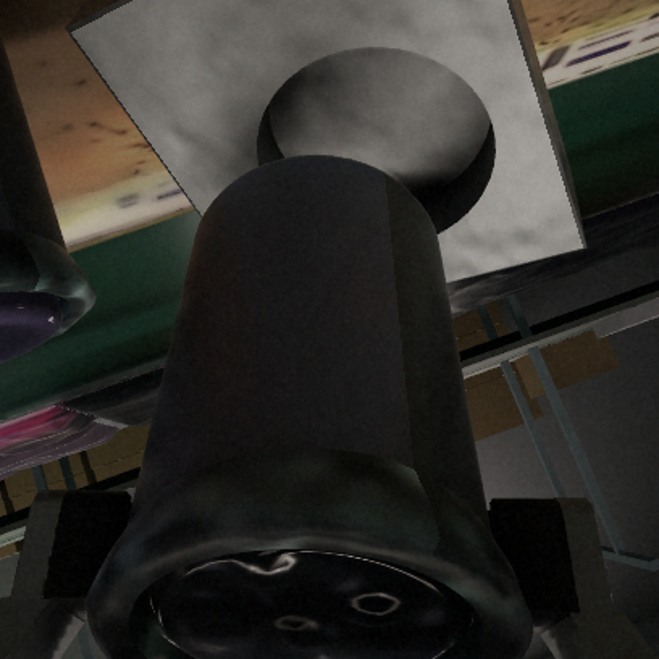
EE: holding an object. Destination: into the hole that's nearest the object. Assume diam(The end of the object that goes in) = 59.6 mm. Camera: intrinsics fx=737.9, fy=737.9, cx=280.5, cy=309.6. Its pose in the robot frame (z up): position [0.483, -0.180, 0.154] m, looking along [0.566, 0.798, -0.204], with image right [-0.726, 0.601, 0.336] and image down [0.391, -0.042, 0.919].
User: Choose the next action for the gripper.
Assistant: Swing the object's back end 5.1° left and 5.0° away from the camera, pivoting on its leading end. Move the object 10.9 mm right and 13.1 mm toward the camera. Then guide it straight in.

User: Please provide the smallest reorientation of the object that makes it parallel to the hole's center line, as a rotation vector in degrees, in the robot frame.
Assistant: [0, 5, 5]

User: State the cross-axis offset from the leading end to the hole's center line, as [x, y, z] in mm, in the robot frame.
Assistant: [-17.0, -1.0, -0.9]

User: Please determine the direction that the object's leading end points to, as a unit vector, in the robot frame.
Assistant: [0.12, 0.65, -0.75]

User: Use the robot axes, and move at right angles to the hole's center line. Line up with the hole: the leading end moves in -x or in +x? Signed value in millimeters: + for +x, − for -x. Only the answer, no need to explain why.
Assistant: -17.0

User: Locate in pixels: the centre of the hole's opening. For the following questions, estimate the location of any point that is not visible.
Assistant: [373, 159]

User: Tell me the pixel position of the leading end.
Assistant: [315, 256]

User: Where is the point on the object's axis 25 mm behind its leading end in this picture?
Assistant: [313, 324]

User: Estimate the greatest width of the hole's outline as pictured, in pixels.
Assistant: 239 px

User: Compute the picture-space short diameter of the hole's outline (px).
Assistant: 201 px

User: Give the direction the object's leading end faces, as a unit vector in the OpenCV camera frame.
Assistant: [0.05, -0.67, 0.74]

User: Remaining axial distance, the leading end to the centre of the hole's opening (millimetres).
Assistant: 24.9 mm

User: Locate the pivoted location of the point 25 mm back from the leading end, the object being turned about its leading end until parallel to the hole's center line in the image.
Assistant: [302, 330]

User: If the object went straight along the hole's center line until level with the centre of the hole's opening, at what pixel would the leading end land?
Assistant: [326, 194]
